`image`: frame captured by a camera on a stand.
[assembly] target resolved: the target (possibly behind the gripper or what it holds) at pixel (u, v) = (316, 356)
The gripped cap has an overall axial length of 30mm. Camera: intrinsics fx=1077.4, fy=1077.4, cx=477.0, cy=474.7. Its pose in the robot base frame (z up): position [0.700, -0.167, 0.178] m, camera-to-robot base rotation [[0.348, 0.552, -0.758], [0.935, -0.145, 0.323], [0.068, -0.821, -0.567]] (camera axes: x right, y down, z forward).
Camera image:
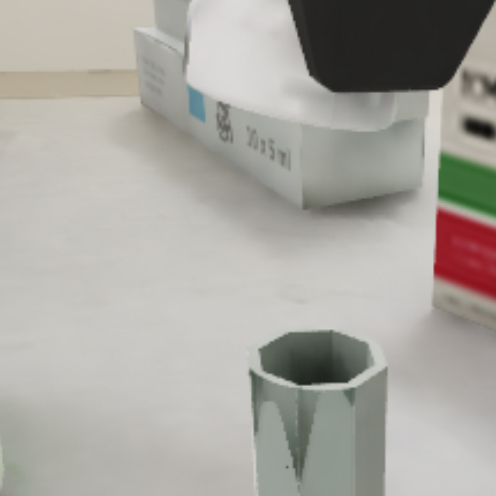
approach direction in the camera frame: [-0.07, 0.82, 0.57]
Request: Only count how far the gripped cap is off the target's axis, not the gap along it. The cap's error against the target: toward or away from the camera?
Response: Toward
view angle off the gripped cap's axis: 79°
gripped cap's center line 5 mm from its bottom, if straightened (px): [287, 52]
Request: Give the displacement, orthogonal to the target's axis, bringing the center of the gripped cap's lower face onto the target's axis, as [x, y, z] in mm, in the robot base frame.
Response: [-0.6, 2.6, 0.0]
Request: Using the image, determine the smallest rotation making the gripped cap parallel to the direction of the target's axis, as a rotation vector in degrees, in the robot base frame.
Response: [10, 3, 0]
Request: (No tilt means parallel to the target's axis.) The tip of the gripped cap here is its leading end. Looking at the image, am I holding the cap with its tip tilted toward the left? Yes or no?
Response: Yes
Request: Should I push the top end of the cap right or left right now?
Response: Left
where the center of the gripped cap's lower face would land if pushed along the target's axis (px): [297, 361]
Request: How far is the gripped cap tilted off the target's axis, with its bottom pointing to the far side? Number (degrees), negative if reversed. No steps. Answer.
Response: -5
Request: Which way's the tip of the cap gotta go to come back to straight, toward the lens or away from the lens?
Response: Away
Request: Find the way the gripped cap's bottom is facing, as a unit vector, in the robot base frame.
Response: [0.05, -0.18, -0.98]
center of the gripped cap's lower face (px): [289, 102]
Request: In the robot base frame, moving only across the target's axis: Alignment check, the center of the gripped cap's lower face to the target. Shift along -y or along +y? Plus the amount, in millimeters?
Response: +y, 2.6 mm
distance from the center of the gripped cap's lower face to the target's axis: 2.7 mm
